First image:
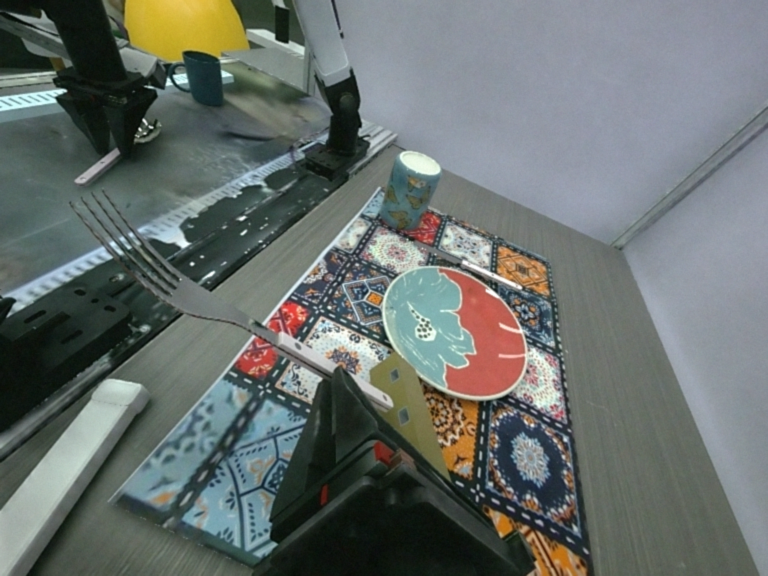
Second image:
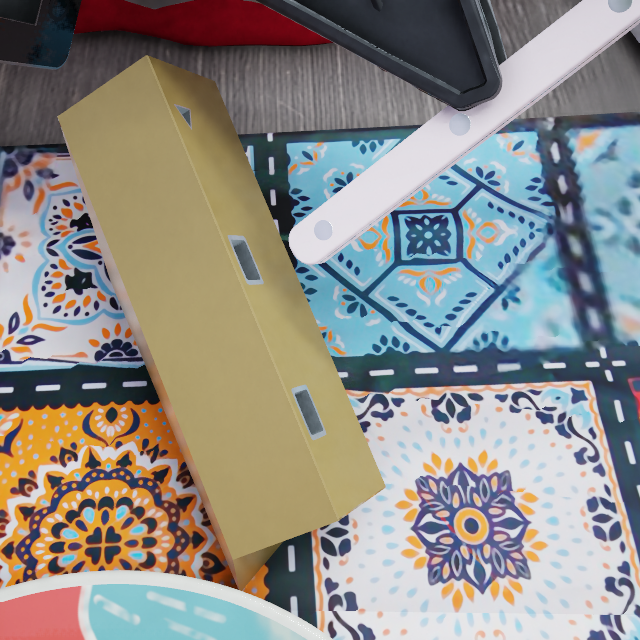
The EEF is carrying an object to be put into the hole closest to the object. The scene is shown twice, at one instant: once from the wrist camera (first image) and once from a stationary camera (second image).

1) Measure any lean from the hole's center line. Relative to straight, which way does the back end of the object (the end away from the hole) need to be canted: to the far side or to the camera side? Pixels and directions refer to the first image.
Far side

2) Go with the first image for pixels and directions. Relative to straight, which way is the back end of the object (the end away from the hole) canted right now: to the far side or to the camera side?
Camera side

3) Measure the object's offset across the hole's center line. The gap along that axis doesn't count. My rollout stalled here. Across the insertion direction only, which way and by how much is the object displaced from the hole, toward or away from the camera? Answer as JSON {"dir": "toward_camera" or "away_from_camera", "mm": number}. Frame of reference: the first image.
{"dir": "away_from_camera", "mm": 5.7}

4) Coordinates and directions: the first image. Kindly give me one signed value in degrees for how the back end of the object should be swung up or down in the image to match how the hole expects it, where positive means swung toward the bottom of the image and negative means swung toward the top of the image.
-5°
